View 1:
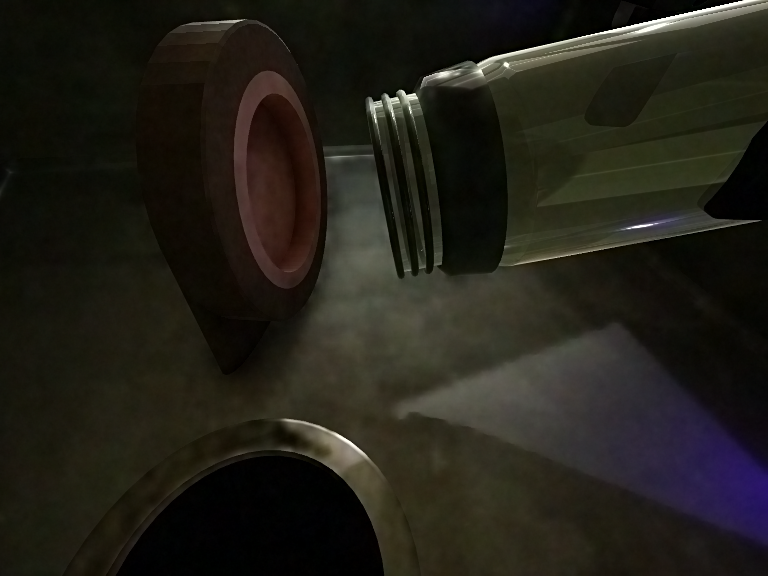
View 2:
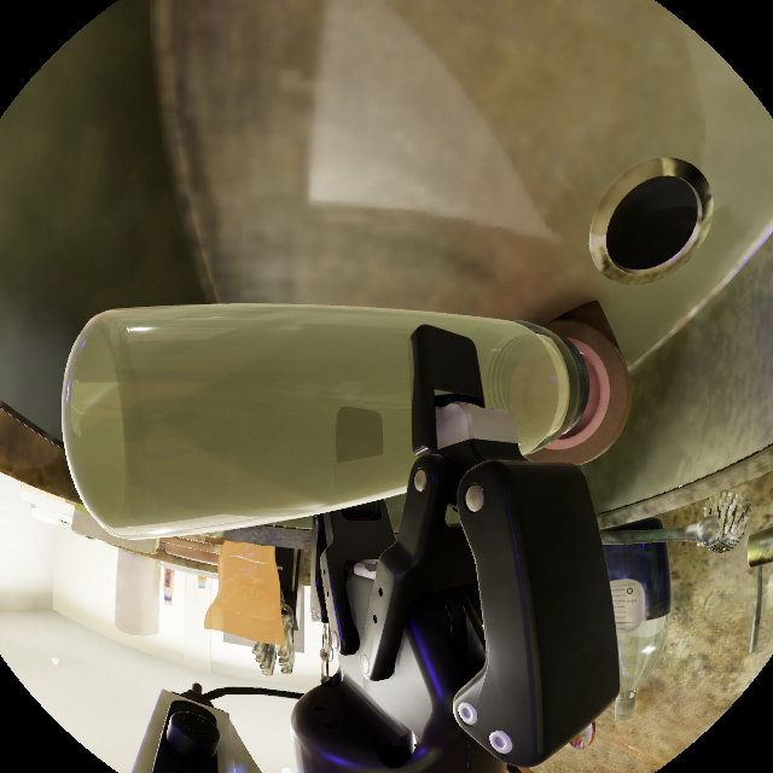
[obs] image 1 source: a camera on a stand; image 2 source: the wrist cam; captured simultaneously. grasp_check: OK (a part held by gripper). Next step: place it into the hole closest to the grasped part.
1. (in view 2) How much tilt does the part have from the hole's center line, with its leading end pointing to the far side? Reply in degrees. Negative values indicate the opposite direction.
-5
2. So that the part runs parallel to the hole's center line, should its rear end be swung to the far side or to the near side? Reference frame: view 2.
near side
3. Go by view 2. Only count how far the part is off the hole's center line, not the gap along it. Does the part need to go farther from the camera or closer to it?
Farther from the camera, by 5.5 mm.
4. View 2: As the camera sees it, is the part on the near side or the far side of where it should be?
the near side
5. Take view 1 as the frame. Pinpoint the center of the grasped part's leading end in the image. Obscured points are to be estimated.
(382, 195)
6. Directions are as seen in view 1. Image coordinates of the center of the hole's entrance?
(290, 189)
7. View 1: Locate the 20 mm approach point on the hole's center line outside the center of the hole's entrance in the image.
(340, 189)
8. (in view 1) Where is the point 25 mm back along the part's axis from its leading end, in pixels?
(451, 181)
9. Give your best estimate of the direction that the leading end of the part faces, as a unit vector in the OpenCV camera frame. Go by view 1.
[-0.98, 0.18, 0.06]
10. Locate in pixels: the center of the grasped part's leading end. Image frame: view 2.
(543, 384)
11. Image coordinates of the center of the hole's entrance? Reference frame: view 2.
(556, 392)
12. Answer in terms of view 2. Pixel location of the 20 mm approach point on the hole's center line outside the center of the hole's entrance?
(545, 389)
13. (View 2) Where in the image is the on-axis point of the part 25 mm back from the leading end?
(518, 387)
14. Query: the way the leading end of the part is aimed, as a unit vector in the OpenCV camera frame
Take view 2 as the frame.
[0.86, -0.06, 0.50]
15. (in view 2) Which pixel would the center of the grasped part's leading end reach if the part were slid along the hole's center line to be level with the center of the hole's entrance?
(564, 391)
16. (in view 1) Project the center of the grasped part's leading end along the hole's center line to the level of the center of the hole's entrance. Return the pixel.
(284, 194)
